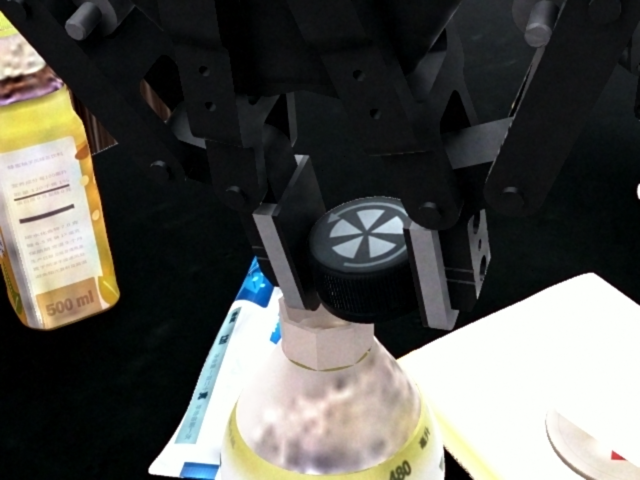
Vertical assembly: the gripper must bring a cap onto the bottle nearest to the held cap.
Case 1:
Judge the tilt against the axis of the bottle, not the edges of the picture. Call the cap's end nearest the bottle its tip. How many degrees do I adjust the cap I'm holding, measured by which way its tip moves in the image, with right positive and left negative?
-9.1°

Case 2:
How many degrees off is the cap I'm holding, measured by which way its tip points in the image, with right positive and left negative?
9.1°
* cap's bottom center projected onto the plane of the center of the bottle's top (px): (376, 308)
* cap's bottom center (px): (376, 280)

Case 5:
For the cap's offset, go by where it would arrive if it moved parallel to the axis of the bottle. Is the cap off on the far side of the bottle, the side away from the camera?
No

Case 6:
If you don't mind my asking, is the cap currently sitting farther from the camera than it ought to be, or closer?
closer
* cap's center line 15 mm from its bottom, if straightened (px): (376, 231)
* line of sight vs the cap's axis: 47.9°

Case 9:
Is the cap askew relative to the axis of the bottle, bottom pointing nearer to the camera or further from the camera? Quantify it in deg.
further, 6.7°

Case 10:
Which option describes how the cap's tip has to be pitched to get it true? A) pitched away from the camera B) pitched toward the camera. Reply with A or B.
B
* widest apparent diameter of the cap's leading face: 122 px
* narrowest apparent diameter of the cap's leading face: 82 px
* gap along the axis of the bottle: 9.1 mm
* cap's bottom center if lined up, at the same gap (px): (324, 275)
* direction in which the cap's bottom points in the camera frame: [0.20, 0.75, 0.63]
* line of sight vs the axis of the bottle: 52.9°
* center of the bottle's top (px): (325, 303)
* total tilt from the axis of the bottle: 11.3°
